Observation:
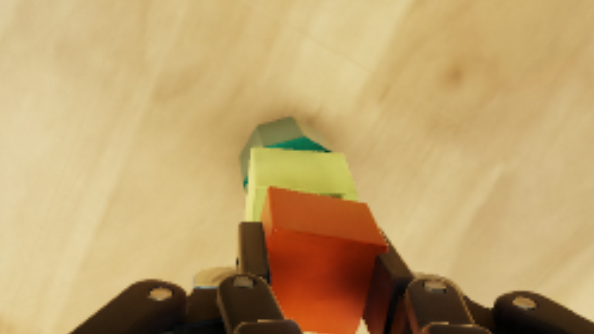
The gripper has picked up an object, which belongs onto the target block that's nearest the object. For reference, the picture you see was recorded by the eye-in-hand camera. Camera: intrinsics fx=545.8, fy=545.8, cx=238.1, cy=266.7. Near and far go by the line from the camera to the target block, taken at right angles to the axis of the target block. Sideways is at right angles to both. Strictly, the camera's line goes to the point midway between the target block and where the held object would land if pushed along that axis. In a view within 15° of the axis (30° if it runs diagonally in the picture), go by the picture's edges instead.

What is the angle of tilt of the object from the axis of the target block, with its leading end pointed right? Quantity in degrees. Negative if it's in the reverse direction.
3

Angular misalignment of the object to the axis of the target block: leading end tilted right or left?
right

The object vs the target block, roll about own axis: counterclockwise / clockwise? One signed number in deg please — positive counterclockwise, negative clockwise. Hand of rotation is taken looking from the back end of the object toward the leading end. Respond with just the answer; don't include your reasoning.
-7

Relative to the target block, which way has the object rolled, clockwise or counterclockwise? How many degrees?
clockwise, 7°

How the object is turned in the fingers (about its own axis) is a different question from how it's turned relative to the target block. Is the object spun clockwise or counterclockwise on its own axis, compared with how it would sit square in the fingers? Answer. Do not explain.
clockwise

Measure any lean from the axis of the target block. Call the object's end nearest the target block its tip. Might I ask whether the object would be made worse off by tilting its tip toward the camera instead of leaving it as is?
Yes

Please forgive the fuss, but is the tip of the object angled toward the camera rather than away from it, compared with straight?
Yes
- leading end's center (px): [305, 238]
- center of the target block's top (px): [301, 230]
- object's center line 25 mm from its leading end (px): [317, 281]
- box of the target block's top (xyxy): [246, 186, 360, 271]
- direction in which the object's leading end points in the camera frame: [-0.03, -0.54, 0.84]
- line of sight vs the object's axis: 31°
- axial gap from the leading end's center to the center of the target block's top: 6.1 mm
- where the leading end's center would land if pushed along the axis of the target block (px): [302, 230]
